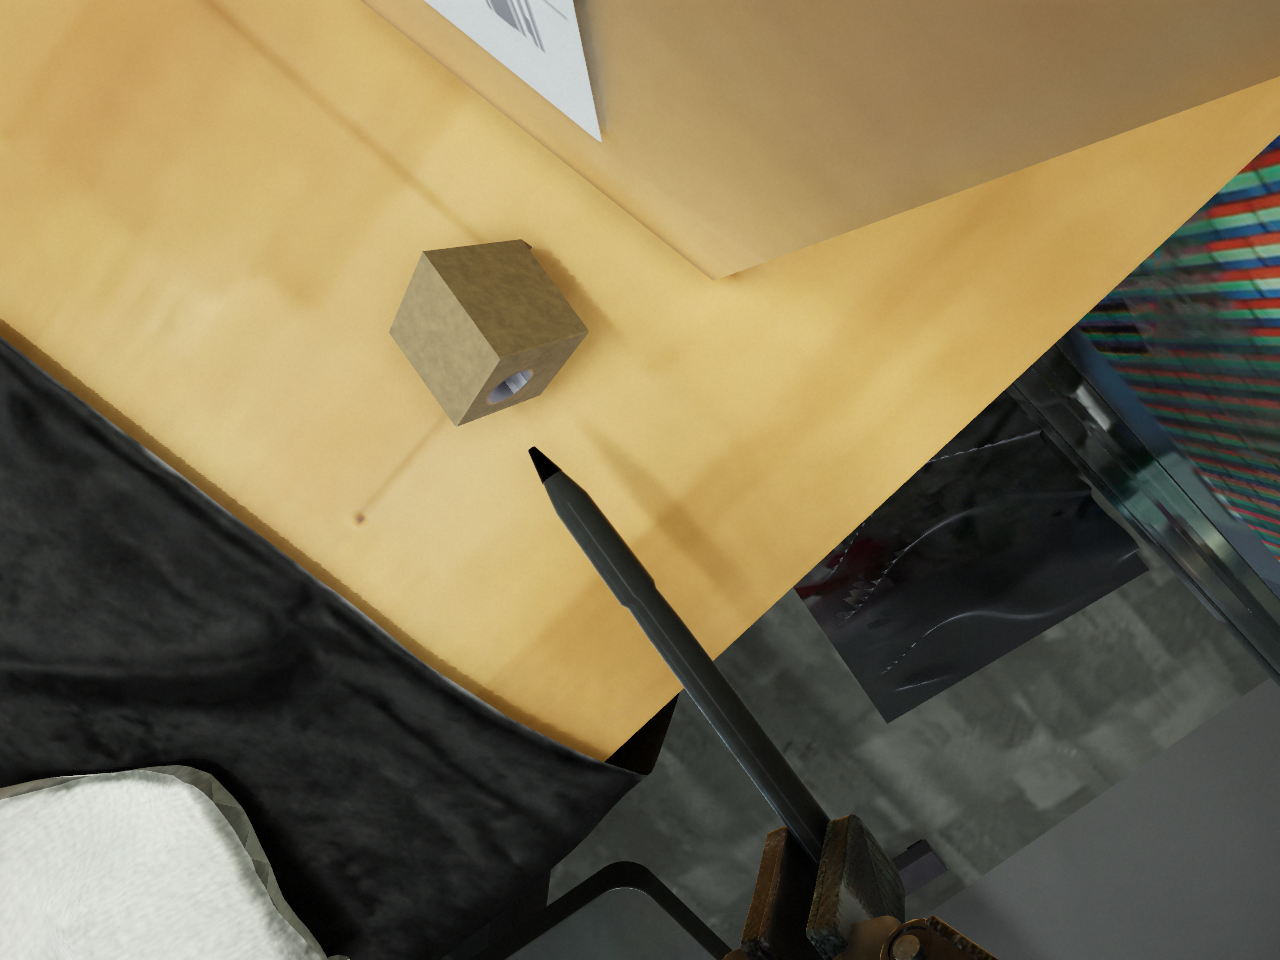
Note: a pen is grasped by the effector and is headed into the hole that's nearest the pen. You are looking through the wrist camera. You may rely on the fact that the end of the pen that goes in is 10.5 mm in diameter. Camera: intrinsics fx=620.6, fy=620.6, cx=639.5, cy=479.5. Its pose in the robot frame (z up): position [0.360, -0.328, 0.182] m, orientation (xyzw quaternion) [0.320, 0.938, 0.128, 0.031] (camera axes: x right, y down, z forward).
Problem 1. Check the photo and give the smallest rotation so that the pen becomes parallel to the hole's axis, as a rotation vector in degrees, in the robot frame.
[1, 0, -1]
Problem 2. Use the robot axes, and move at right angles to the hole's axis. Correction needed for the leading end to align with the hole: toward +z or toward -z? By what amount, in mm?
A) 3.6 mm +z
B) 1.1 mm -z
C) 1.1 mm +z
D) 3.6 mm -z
D
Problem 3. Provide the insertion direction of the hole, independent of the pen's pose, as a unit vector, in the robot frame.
[0.00, -0.95, -0.30]
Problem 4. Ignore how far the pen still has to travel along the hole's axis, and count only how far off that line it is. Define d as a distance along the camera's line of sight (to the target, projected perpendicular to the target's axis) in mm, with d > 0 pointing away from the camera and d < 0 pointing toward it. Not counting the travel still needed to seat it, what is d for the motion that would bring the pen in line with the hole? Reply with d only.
2.7
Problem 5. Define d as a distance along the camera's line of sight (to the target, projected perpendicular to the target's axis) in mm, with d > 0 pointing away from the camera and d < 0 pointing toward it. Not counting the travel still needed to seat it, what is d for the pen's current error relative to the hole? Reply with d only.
-2.7
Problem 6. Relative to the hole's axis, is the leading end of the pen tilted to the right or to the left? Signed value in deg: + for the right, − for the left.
-1
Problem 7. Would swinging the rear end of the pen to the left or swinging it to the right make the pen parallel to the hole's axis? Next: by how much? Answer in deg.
left, 1°
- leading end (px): (531, 448)
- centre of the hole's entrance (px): (509, 387)
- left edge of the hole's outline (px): (488, 401)
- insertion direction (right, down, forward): [-0.59, -0.81, 0.08]
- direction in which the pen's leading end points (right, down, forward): [-0.60, -0.80, 0.07]
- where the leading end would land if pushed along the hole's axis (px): (492, 394)
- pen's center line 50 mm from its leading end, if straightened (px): (640, 601)
